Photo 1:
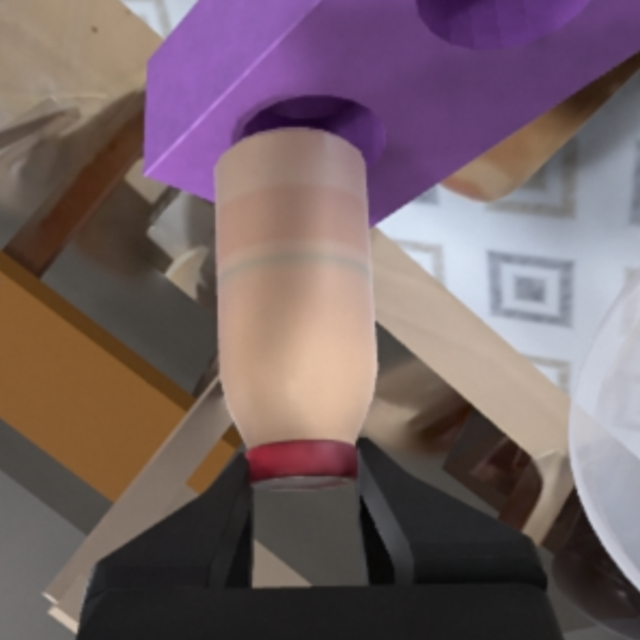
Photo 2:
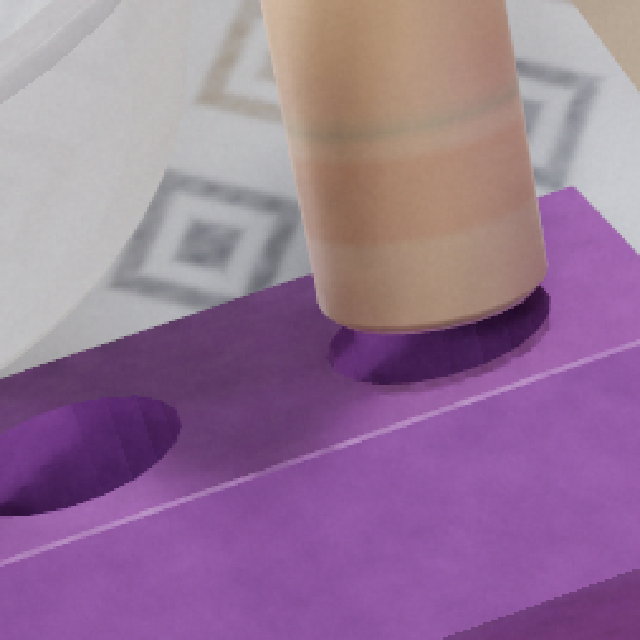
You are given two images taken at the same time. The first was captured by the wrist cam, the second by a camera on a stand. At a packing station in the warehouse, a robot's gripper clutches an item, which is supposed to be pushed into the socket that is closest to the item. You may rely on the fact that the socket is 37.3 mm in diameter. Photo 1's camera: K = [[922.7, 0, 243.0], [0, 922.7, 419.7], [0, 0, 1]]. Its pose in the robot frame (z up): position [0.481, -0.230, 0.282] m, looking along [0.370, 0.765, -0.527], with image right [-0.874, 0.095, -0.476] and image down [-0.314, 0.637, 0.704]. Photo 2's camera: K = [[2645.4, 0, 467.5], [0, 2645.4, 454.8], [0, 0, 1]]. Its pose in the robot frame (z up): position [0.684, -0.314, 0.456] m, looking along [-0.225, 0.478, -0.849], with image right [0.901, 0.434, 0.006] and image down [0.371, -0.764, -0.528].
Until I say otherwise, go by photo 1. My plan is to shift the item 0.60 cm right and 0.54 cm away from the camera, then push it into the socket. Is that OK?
Not yet. Swing the item's rear end 8° toward the camera, pivoting on its leading end. Then make that move, and guide it straight in.
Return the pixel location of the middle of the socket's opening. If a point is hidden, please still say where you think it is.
(312, 145)
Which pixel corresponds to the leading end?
(288, 160)
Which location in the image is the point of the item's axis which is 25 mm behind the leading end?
(292, 256)
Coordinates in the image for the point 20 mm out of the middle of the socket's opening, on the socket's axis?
(314, 212)
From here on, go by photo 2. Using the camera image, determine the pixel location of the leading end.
(436, 299)
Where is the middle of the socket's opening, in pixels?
(438, 327)
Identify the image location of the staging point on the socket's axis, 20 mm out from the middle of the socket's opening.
(408, 217)
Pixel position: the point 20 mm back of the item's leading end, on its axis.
(414, 179)
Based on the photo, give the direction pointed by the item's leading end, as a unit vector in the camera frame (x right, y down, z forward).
[0.16, 0.92, 0.35]
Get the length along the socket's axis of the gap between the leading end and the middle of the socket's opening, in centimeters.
0.84 cm
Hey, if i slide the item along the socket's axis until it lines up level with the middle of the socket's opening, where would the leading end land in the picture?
(448, 346)
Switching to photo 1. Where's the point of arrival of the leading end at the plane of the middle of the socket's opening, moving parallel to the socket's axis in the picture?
(287, 132)
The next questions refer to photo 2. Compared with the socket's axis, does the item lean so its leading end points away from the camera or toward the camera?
toward
